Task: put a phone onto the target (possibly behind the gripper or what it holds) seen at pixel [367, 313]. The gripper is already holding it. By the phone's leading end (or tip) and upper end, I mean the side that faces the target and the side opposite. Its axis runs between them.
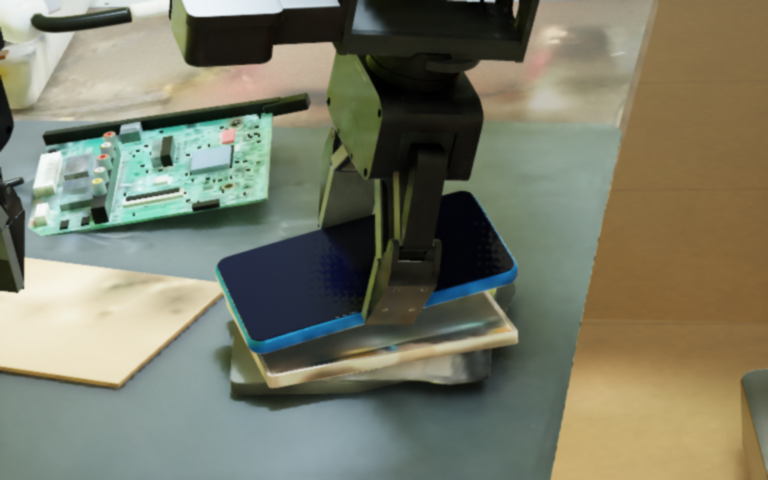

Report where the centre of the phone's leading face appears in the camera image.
(365, 276)
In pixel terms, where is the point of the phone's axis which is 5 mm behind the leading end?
(364, 269)
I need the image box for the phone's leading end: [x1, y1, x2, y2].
[213, 198, 522, 359]
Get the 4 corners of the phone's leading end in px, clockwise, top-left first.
(213, 270), (473, 198), (522, 282), (250, 359)
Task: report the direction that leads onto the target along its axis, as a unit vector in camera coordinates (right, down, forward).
[0.07, 0.91, 0.40]
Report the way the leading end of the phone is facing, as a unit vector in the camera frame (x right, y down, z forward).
[0.12, 0.79, 0.60]
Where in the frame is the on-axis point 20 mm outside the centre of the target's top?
(364, 279)
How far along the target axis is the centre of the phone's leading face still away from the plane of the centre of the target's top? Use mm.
22.4 mm
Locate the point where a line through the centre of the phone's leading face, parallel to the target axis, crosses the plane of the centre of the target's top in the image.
(368, 315)
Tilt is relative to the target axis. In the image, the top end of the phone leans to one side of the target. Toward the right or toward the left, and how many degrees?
Toward the left, 3°
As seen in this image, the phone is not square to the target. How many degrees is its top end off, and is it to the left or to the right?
3 degrees, to the left
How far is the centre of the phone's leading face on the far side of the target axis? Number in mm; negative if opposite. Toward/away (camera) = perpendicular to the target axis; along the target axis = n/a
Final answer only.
-1.4
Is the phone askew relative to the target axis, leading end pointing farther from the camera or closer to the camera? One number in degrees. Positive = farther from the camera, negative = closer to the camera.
13
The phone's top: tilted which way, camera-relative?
Toward the camera.
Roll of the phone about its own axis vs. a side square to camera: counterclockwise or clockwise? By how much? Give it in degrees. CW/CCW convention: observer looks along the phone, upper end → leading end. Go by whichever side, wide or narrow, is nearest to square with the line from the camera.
counterclockwise, 11 degrees
